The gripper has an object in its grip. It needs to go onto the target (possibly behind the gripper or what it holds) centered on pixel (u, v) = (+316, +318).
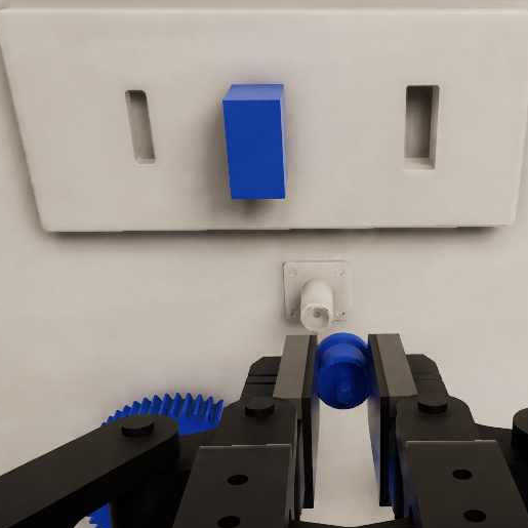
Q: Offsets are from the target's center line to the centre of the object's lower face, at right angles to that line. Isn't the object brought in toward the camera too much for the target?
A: No
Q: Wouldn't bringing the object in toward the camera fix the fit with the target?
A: Yes
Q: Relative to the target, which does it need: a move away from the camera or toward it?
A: toward
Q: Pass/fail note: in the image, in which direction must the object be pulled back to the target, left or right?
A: Left
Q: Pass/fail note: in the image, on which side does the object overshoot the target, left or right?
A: Right
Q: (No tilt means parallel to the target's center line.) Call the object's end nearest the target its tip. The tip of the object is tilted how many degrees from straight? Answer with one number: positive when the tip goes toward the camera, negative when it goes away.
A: -10°
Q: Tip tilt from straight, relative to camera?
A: 10° away from the camera.
